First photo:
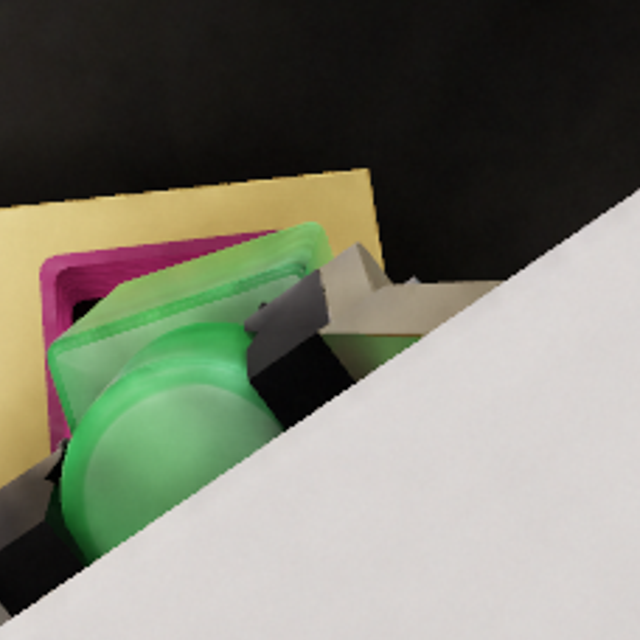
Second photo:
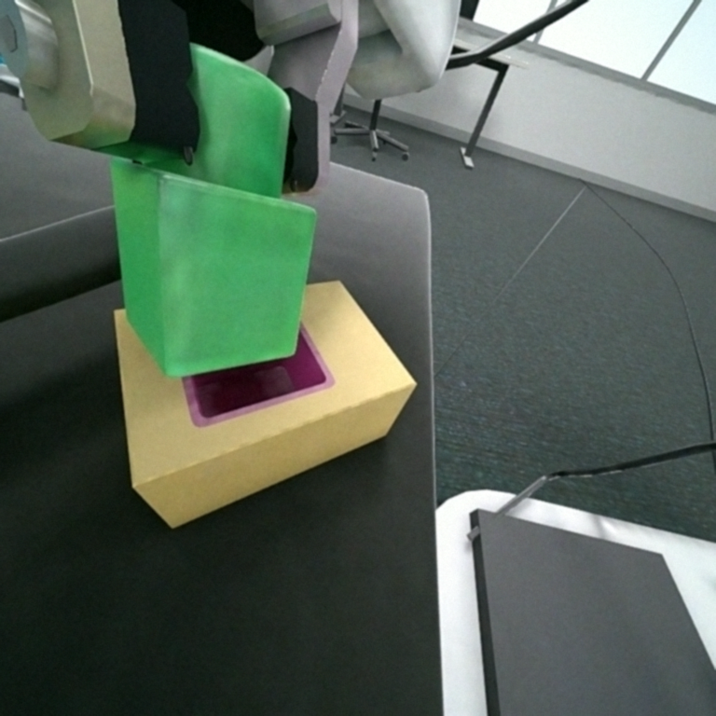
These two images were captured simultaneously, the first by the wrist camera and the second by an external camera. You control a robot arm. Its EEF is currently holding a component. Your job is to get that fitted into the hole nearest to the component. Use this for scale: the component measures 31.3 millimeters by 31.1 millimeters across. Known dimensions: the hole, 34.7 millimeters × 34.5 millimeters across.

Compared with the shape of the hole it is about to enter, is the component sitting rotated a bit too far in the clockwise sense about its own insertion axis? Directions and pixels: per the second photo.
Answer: No
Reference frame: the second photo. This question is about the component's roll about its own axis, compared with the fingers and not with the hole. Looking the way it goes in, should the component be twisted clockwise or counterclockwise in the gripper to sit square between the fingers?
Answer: It should be twisted counterclockwise in the gripper.
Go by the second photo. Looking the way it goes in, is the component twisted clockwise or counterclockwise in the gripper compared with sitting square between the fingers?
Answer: It's twisted clockwise in the gripper.
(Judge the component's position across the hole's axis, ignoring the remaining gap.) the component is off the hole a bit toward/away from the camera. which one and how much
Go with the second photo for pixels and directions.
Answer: toward, 1.7 mm
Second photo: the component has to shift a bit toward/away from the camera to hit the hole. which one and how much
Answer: away, 1.7 mm
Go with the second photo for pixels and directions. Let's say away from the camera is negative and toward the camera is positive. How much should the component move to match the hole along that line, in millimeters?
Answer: -1.7 mm
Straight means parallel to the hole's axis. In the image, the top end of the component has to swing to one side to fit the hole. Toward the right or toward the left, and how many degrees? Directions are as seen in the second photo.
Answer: Toward the left, 9°
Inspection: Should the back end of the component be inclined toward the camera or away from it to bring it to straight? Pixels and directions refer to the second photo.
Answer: The back end should be inclined 20° toward the camera.
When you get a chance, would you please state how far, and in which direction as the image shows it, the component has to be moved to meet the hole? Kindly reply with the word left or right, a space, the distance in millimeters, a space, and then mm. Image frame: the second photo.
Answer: right 9.5 mm
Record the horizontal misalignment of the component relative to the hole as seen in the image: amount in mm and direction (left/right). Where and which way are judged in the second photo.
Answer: 9.5 mm left
